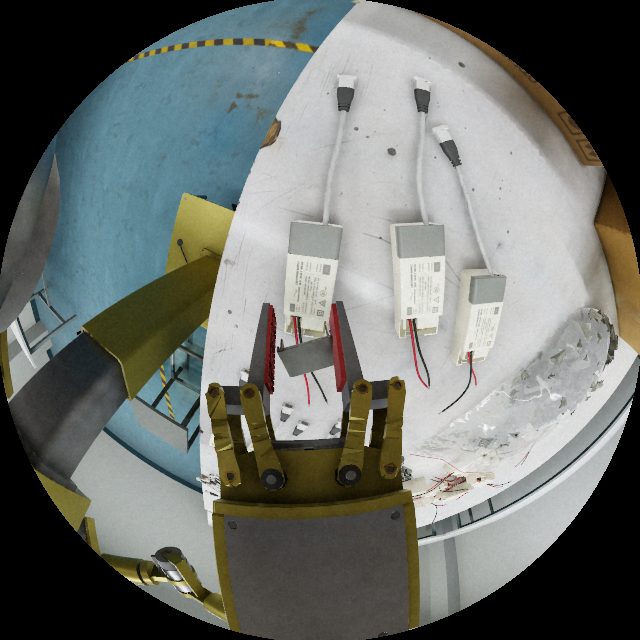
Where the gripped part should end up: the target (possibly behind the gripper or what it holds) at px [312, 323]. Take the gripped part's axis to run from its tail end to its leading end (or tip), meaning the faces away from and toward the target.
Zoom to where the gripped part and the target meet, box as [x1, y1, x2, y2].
[250, 280, 350, 380]
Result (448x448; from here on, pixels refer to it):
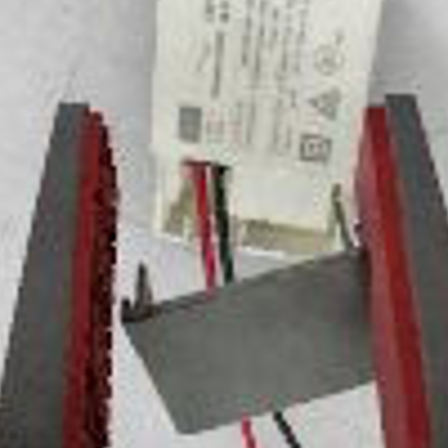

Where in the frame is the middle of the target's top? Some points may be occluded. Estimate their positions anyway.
(280, 196)

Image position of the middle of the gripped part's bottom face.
(259, 285)

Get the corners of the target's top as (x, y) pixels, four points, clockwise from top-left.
(232, 160), (334, 175), (327, 231), (227, 217)

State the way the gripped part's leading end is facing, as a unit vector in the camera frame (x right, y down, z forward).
[-0.08, -0.45, 0.89]

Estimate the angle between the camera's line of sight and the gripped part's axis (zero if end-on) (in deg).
32.9°

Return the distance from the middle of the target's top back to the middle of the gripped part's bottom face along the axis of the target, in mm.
30.8 mm

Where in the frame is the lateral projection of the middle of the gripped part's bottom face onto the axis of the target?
(258, 285)

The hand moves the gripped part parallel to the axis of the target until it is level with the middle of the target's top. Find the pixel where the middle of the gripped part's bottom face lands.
(281, 196)

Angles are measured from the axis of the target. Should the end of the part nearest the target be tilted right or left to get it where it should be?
right

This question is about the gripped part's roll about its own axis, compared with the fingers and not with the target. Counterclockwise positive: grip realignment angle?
-18.4°

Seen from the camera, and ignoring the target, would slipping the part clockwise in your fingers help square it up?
Yes

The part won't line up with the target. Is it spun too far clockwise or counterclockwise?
It's spun 23.8° too far counterclockwise.

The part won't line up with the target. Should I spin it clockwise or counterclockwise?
Spin it 23.8° clockwise.

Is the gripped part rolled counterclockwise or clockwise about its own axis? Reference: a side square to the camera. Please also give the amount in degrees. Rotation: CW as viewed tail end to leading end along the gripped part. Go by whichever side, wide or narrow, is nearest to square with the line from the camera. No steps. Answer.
counterclockwise, 16.2°
